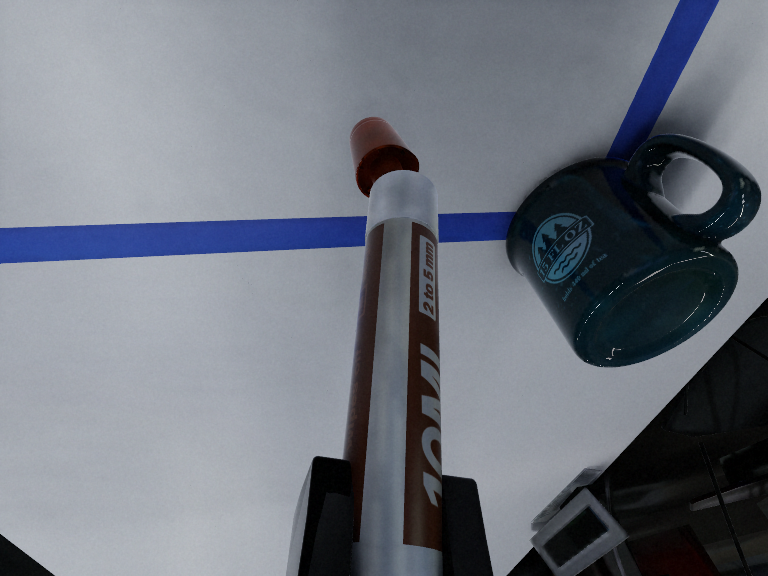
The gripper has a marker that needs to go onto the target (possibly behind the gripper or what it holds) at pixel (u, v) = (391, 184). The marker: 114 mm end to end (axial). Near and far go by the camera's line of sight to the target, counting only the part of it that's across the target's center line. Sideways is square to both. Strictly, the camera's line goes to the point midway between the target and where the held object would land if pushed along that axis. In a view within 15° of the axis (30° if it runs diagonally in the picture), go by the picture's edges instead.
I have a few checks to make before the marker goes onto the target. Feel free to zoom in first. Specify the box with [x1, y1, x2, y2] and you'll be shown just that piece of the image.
[340, 120, 500, 280]
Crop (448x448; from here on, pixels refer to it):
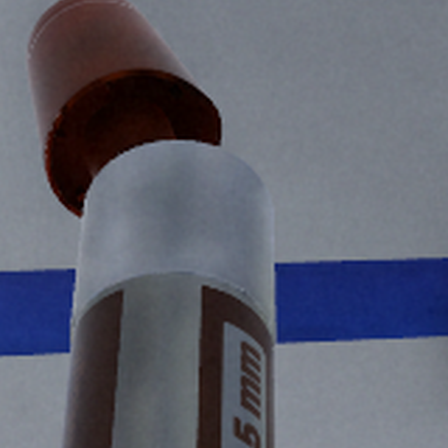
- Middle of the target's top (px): x=143, y=180
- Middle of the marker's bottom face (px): x=178, y=214
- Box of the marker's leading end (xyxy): [83, 138, 273, 282]
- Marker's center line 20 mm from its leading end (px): x=170, y=376
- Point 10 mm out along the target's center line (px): x=166, y=235
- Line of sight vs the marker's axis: 42°
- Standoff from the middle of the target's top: 9.6 mm
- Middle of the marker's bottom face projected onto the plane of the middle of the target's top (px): x=154, y=161
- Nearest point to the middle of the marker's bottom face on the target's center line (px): x=165, y=233
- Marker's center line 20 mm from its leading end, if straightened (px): x=236, y=344

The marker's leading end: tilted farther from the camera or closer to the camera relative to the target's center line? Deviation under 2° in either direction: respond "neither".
Closer

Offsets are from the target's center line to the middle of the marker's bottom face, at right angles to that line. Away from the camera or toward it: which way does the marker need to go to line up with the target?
away

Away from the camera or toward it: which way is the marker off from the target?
toward
